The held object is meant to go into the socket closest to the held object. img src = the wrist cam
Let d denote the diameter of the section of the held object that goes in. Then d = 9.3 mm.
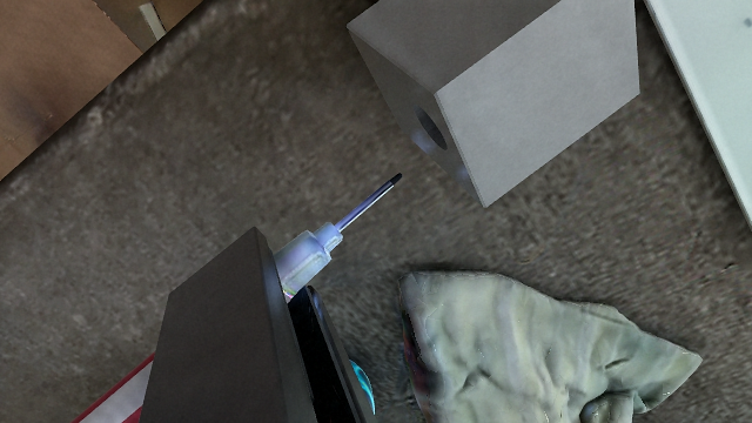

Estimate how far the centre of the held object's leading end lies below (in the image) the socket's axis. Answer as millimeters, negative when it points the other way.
+4.6

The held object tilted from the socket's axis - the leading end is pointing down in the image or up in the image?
up

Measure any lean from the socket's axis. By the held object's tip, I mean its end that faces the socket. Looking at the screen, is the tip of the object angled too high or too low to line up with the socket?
Too high

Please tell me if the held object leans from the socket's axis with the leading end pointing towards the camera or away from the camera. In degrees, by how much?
away, 4 degrees

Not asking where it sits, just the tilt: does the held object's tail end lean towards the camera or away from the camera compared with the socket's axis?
towards

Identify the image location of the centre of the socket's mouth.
(430, 127)

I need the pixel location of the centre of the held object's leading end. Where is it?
(401, 174)

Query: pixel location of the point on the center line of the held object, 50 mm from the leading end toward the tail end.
(226, 322)

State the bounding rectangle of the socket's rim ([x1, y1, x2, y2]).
[413, 104, 447, 150]

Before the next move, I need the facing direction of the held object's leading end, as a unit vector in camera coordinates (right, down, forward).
[0.76, -0.65, 0.09]

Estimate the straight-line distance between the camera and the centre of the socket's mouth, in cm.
11.7 cm

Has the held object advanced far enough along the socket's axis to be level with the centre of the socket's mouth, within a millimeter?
no

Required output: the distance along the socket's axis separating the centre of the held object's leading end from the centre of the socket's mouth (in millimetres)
11.2 mm

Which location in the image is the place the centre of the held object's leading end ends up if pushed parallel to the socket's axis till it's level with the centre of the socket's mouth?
(442, 144)
